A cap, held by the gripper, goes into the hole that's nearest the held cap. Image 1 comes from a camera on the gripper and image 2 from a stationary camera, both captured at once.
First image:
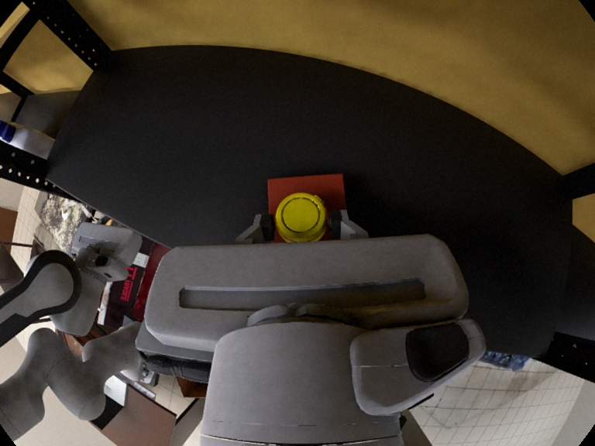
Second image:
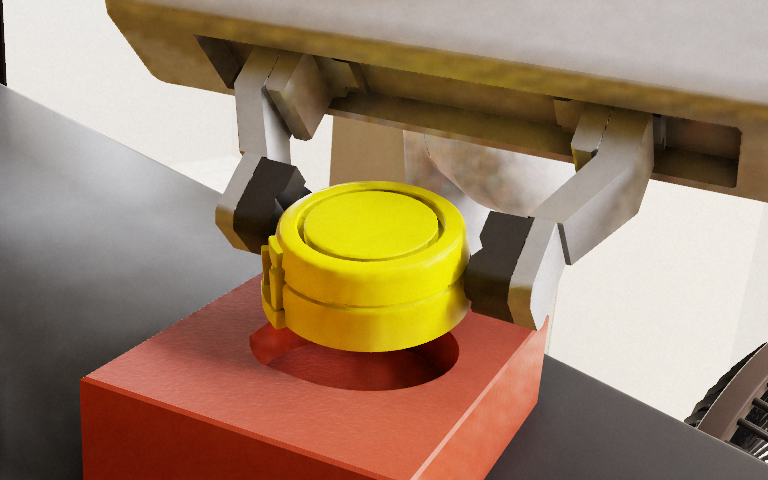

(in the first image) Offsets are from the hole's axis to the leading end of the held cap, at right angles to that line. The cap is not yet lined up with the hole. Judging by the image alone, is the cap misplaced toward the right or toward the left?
Toward the left

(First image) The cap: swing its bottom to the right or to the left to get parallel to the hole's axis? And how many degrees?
1° left

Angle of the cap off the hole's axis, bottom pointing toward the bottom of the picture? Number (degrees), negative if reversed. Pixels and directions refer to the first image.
11

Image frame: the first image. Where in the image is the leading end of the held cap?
[302, 221]

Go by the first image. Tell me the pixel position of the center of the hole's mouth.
[305, 222]

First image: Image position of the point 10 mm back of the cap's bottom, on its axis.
[302, 217]

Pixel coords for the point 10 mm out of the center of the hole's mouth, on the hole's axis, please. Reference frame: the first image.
[305, 220]

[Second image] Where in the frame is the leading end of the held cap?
[367, 294]

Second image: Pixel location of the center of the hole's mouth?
[354, 342]

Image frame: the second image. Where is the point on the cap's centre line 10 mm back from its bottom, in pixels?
[366, 256]

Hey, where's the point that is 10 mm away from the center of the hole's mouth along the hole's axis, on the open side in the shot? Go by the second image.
[357, 301]

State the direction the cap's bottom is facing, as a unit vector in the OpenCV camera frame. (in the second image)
[0.01, 0.86, 0.51]

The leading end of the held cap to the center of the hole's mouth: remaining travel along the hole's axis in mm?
12.0 mm

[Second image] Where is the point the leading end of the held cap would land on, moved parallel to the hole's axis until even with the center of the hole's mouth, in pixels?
[363, 343]

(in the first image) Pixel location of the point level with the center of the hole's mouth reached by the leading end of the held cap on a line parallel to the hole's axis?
[303, 223]

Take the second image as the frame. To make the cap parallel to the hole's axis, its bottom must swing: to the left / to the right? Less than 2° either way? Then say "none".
Left

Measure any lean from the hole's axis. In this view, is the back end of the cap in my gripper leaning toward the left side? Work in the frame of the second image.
Yes
